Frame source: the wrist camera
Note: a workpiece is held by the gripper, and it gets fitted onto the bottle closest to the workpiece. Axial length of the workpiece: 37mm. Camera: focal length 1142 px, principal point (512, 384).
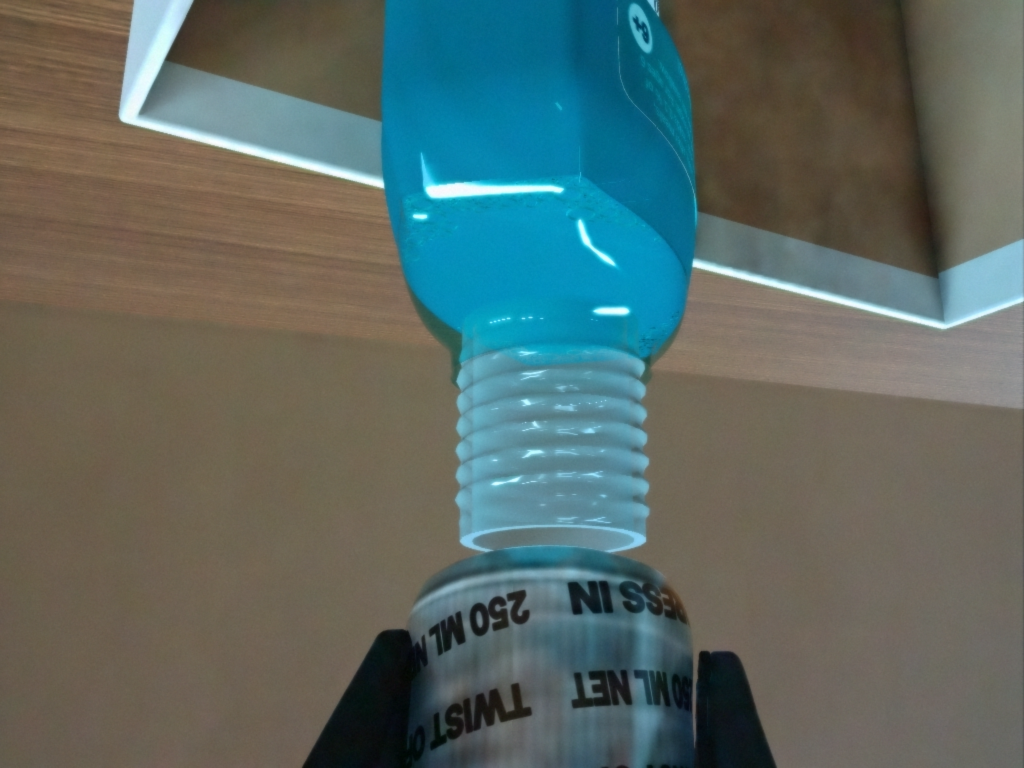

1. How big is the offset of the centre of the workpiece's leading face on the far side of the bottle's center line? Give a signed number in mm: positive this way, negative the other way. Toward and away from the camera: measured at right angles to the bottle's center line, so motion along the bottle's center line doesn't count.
-7.4
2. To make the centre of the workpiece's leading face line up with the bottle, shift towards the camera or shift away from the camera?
Away
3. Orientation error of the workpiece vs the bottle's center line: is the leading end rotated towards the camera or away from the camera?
Away
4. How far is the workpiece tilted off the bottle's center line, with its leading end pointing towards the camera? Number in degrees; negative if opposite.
-16
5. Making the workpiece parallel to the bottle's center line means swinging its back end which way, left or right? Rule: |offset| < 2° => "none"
none
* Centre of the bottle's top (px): (553, 541)
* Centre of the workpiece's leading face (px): (547, 598)
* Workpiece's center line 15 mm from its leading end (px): (548, 725)
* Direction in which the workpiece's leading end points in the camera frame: [0.01, -0.83, 0.55]
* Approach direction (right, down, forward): [0.00, -0.95, 0.30]
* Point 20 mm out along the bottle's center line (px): (555, 705)
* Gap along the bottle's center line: 8.0 mm
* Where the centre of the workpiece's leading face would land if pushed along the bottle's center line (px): (546, 531)
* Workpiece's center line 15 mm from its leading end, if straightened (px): (549, 731)
